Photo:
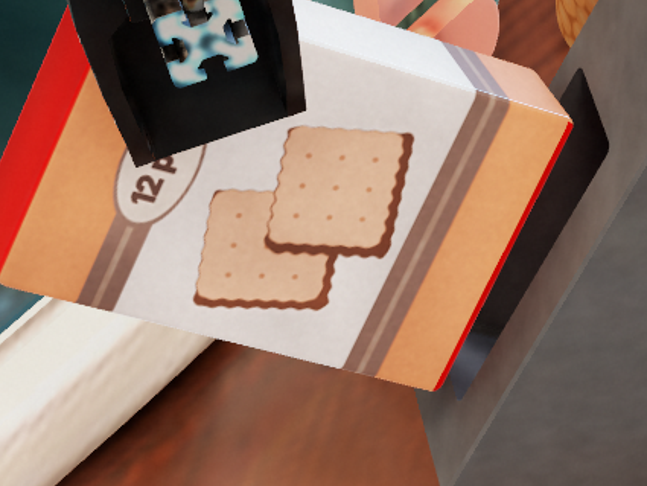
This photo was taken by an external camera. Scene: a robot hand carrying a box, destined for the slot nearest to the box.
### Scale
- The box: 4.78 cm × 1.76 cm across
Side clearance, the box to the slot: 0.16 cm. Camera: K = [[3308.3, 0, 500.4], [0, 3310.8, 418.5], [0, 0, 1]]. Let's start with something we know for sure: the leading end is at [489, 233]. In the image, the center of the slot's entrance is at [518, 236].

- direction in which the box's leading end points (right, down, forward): [0.84, 0.21, 0.50]
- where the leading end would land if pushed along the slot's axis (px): [517, 240]
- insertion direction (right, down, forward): [0.88, 0.21, 0.43]
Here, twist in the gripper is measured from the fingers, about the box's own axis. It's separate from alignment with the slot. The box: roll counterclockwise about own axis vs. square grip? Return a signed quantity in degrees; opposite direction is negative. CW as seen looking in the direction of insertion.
9
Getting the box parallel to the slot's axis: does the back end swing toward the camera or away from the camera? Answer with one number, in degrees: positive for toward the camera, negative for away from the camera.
-5
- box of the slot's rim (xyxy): [433, 63, 611, 405]
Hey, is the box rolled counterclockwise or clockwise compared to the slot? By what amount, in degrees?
11° counterclockwise
